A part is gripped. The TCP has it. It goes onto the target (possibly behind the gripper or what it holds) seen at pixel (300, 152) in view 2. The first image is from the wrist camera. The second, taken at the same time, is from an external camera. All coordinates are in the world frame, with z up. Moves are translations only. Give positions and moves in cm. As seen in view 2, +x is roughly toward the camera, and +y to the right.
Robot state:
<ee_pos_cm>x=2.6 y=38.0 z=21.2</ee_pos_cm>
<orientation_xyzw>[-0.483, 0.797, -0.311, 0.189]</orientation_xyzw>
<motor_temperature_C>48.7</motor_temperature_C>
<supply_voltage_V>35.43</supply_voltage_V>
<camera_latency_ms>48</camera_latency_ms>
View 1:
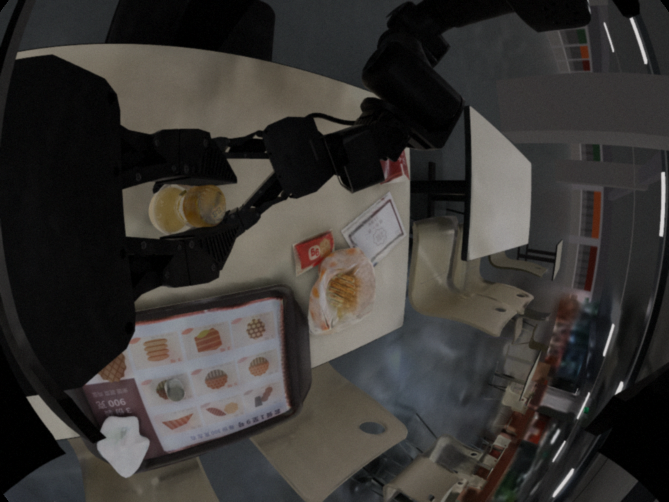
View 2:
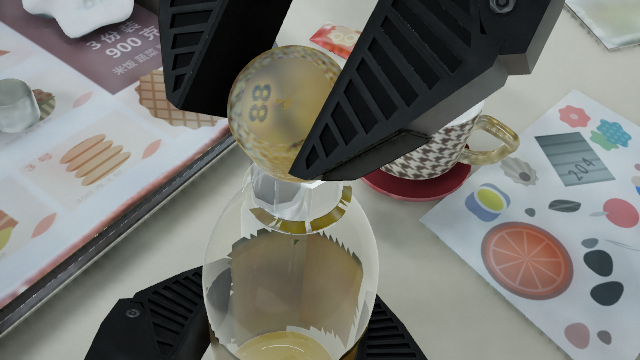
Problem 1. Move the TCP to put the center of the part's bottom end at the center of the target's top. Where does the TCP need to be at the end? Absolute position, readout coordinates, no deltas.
x=2.6 y=38.0 z=20.2
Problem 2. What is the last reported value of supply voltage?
35.43 V
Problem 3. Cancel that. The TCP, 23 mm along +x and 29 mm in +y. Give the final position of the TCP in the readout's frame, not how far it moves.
x=4.9 y=40.9 z=21.2
